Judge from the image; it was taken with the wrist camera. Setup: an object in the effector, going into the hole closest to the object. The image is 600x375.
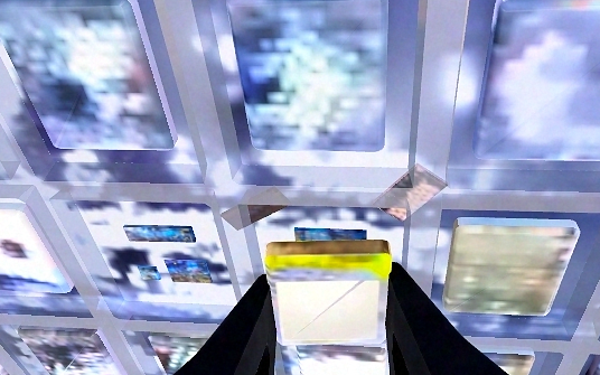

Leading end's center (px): (329, 285)
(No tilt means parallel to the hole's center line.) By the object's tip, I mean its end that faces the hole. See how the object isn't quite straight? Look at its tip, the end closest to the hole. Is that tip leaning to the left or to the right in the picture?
Left
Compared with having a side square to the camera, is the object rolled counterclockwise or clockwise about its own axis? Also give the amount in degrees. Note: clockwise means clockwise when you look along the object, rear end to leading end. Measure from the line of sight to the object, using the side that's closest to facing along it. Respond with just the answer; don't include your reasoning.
Counterclockwise, 1 deg
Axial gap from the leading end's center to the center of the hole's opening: 3.2 mm
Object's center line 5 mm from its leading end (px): (329, 304)
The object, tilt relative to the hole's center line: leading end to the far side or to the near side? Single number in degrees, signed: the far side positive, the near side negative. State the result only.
2
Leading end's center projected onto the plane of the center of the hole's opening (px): (330, 273)
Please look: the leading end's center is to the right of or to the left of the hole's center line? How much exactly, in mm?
Right, 0.5 mm
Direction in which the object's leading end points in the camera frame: [0.00, -0.56, 0.83]
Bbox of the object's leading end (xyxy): [265, 236, 390, 327]
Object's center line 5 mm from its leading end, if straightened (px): (327, 305)
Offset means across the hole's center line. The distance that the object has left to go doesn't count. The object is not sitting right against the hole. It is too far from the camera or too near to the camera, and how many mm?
Too near to the camera, by 0.7 mm.
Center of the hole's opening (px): (328, 275)
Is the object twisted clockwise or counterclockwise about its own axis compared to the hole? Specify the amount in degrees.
Clockwise, 1 deg
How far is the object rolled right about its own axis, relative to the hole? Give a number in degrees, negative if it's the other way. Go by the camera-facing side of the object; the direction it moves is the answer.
1
